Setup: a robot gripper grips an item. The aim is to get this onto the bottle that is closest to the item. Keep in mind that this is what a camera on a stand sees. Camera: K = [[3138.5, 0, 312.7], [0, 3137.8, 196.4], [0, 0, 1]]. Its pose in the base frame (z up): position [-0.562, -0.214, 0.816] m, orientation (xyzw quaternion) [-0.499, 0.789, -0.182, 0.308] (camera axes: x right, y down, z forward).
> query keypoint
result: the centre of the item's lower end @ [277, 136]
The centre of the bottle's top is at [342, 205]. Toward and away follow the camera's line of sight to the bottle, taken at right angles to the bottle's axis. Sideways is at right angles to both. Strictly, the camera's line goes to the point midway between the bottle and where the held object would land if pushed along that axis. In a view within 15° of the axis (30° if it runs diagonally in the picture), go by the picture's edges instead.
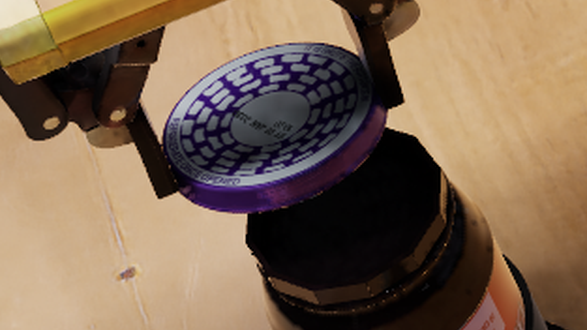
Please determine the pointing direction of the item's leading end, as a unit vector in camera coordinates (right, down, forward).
[0.28, 0.74, 0.61]
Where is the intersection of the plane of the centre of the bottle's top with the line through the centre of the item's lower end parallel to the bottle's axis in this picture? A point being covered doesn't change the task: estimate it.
[289, 160]
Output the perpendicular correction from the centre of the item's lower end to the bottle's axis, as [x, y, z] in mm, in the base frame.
[-25.0, -8.5, 0.0]
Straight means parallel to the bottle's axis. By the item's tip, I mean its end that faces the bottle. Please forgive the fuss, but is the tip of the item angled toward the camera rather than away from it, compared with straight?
Yes
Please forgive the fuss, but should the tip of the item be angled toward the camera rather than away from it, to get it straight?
No
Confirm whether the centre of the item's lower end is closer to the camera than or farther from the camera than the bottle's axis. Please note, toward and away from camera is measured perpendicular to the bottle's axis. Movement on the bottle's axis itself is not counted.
farther
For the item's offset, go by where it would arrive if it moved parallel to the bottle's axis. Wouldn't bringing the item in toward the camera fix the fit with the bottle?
Yes
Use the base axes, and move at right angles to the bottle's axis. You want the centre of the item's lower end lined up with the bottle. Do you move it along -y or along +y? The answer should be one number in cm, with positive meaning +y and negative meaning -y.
-0.85
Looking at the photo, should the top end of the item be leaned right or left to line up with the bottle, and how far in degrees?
Left, 5°
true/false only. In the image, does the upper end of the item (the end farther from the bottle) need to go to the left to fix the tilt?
true
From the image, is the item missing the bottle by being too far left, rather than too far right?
Yes
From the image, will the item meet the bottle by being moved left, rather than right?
No
